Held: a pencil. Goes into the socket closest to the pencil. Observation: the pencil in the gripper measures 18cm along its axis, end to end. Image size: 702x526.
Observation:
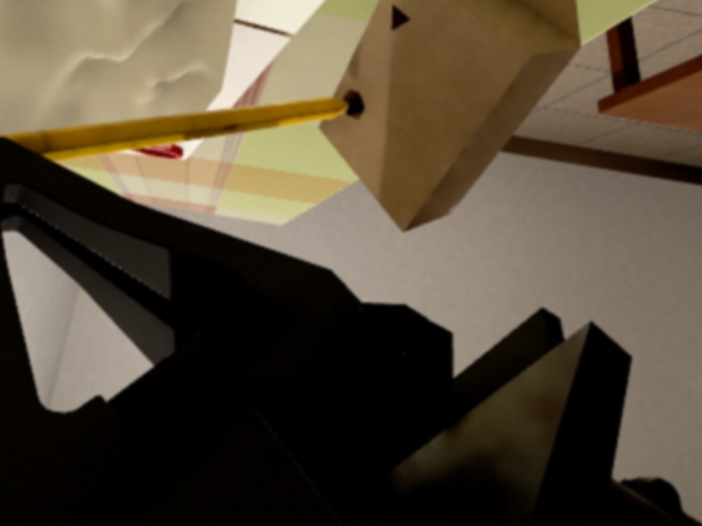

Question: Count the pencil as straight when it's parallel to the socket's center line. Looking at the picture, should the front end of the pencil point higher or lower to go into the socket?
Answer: higher
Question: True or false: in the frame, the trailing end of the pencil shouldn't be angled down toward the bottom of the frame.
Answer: False
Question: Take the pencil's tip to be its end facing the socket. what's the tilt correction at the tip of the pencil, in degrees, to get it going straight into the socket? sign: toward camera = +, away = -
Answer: +8°
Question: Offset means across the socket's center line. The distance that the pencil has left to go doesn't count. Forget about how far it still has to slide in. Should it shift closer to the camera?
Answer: Yes
